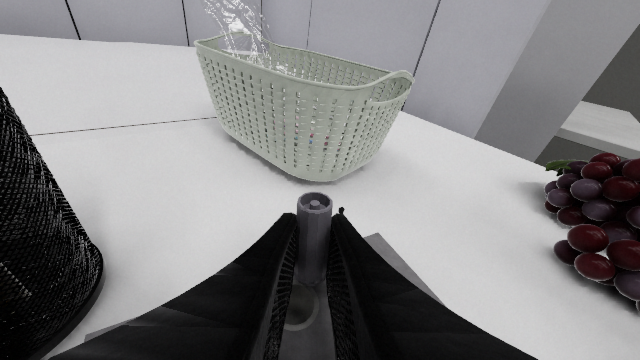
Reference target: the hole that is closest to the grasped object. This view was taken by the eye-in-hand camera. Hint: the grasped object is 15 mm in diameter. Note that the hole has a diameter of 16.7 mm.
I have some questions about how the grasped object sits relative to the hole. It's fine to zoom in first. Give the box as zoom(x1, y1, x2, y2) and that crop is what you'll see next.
zoom(200, 150, 400, 350)
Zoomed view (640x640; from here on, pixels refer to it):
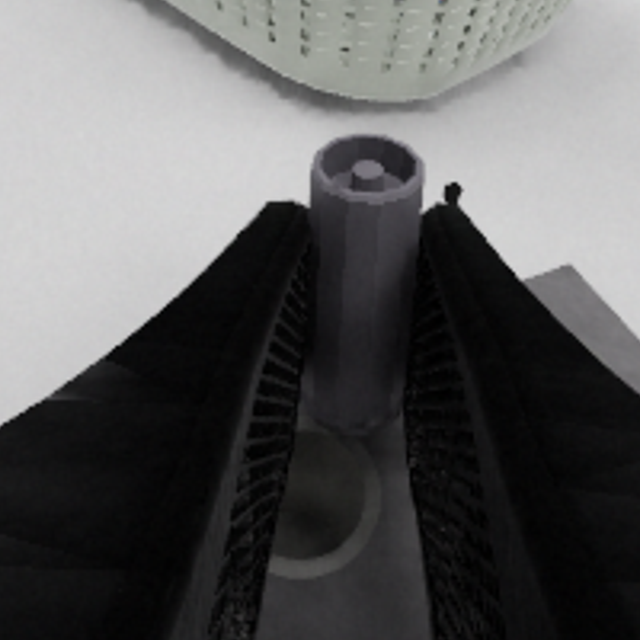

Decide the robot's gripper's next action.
Swing the grasped object's top 5.3 deg to the right and 3.0 deg toward the viewer, pivoting on its leading end. Shift the grasped object 4.1 mm to the left and 9.9 mm toward the viewer. Then guide it straight in.

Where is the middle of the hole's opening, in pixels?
(301, 490)

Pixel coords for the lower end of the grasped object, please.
(353, 386)

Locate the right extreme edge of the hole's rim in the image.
(365, 502)

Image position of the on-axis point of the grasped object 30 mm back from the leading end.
(365, 209)

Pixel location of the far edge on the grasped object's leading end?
(361, 342)

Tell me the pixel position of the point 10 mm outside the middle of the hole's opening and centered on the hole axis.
(309, 447)

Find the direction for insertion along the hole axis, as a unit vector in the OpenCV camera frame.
[-0.15, 0.82, 0.55]

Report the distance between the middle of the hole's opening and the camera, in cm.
10.9 cm

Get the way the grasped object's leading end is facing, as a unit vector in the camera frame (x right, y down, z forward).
[-0.06, 0.86, 0.50]

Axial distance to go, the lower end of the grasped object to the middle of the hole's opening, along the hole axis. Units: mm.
9.5 mm

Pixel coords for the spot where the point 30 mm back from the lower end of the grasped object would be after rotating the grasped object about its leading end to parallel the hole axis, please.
(388, 222)

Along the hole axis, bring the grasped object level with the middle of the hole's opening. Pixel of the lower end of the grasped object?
(345, 426)
